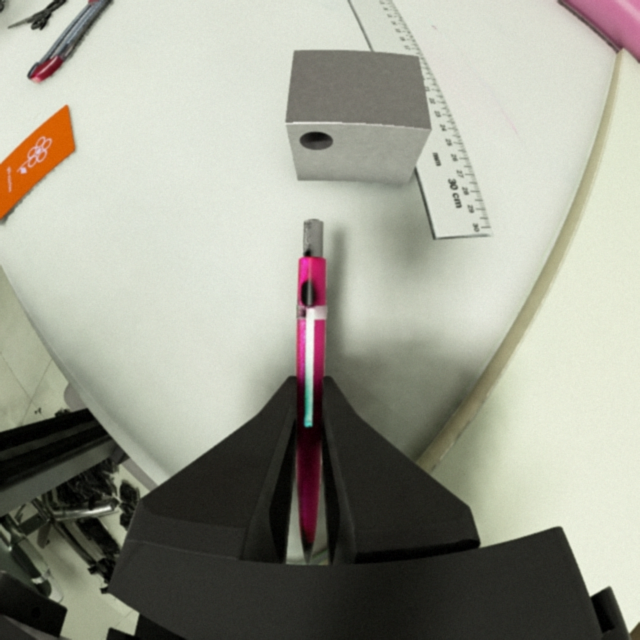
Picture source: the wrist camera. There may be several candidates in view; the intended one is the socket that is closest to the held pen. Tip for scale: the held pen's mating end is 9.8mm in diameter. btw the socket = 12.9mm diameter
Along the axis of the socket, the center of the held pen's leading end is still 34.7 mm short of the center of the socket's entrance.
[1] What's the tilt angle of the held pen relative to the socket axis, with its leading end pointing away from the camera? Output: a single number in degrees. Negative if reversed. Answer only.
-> -8
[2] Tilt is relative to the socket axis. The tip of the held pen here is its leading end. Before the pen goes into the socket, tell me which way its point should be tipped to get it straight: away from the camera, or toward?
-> Away
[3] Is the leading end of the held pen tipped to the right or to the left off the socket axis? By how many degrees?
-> 1° left
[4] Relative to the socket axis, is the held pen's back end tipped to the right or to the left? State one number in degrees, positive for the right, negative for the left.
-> 1
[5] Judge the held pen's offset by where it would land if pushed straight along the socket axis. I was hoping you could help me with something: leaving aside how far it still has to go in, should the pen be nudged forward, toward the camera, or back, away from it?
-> back
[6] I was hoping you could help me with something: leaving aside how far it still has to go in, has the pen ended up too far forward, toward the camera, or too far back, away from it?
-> forward
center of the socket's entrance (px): (316, 141)
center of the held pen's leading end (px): (313, 220)
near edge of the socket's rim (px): (316, 131)
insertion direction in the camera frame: [0.03, -1.00, 0.07]
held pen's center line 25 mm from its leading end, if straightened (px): (310, 293)
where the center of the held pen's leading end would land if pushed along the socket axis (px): (317, 137)
